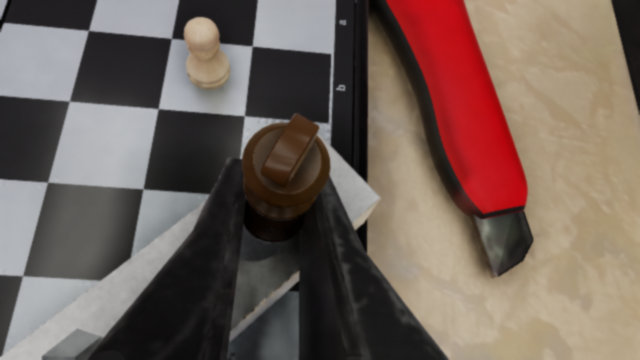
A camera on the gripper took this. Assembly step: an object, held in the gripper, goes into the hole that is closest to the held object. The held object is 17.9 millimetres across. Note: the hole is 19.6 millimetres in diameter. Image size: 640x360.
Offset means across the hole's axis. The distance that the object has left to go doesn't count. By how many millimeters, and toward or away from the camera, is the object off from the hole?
3 mm away from the camera.

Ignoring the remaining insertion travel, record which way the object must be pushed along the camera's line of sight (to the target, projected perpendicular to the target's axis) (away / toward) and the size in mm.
Toward, 3 mm

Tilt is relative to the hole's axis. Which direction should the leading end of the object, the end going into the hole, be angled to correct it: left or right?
right

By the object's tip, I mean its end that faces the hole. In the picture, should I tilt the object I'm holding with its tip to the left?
No

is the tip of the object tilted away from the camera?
yes

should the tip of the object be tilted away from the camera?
no

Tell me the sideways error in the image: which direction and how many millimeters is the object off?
Right, 5 mm

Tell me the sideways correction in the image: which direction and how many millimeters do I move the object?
Left, 5 mm

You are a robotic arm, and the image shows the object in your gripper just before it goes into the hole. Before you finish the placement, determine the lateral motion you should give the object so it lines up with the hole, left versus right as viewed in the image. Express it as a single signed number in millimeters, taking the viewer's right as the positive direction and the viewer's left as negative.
-5 mm
